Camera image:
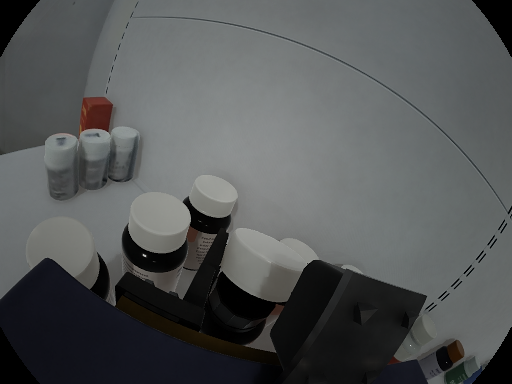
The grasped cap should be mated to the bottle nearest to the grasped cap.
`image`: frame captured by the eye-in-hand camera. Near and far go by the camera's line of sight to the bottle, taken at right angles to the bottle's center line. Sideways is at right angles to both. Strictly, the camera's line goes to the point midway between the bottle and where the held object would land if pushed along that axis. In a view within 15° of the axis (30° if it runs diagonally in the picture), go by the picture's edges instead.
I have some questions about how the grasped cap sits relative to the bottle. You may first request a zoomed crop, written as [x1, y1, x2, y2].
[150, 170, 310, 330]
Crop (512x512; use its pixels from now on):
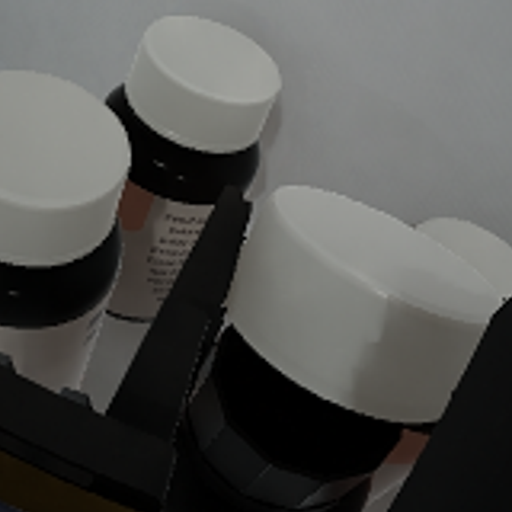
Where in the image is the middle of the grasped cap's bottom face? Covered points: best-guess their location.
[343, 336]
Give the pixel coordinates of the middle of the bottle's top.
[312, 387]
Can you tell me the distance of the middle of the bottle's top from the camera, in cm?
13.1 cm
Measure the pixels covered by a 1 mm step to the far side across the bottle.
3.8
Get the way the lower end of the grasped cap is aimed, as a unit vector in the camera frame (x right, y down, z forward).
[-0.45, 0.89, 0.04]
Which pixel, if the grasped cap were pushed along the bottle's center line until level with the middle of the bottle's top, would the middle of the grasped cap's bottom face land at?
[305, 381]
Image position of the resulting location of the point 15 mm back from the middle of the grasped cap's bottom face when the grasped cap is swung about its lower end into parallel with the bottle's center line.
[382, 288]
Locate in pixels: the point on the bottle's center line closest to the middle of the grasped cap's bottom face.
[351, 343]
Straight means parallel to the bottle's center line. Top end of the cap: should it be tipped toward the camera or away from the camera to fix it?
toward
